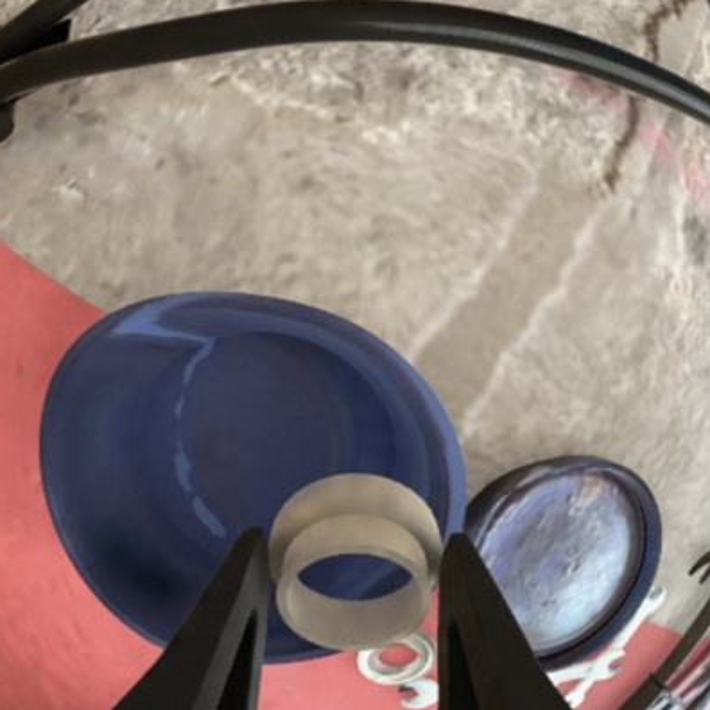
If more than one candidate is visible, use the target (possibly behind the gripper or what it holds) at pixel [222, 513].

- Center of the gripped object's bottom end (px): (355, 547)
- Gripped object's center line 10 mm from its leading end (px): (354, 577)
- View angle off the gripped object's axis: 38 deg
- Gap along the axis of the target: 0.028 m
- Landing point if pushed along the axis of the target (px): (354, 497)
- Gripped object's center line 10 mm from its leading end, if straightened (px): (355, 572)

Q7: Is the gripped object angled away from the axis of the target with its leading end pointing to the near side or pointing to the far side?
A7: Near side

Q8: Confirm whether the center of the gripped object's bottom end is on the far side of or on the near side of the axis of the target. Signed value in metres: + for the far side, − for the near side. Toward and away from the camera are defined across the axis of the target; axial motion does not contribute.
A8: -0.020

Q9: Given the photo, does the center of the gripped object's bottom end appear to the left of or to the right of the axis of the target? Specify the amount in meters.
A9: 0.035 m right

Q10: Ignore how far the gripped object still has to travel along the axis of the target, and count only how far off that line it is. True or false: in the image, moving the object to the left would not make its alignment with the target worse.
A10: True
